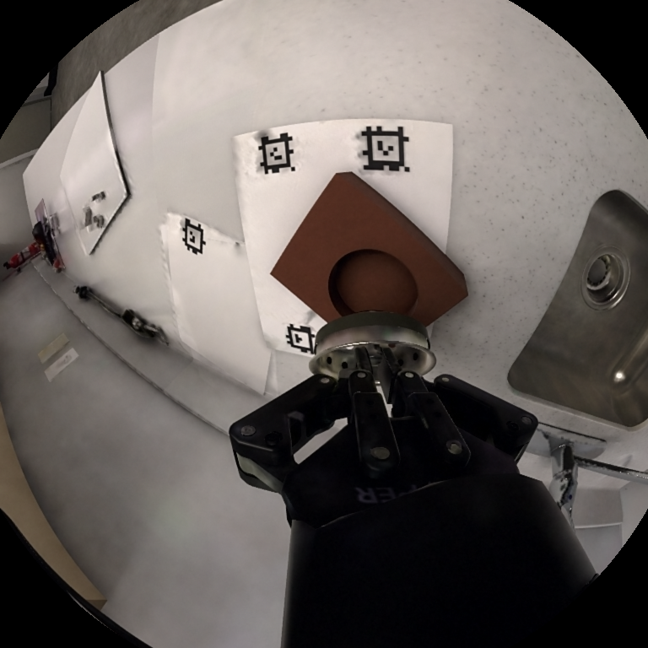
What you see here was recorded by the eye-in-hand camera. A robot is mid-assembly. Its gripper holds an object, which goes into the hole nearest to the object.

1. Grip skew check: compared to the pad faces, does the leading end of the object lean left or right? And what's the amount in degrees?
0 degrees
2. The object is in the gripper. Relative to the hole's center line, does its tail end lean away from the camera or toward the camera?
Away
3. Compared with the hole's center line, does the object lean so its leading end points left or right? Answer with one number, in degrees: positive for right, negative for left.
-24
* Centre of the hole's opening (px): (371, 293)
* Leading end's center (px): (371, 326)
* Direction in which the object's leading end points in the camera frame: [0.04, -0.87, 0.49]
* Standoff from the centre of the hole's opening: 43.8 mm
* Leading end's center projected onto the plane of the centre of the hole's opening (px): (383, 296)
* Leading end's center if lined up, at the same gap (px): (356, 322)
